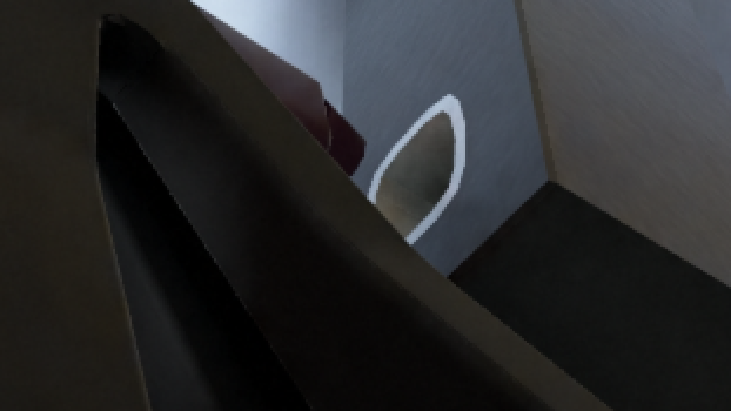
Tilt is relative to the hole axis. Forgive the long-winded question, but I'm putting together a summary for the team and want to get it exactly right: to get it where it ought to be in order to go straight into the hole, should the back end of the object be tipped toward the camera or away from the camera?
Away
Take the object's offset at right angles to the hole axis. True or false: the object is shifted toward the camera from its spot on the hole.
True
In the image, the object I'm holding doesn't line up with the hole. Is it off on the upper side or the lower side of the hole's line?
lower
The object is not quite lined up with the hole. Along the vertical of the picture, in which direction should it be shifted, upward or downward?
Upward
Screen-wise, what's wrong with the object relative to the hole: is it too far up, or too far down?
It's too far down on the screen.
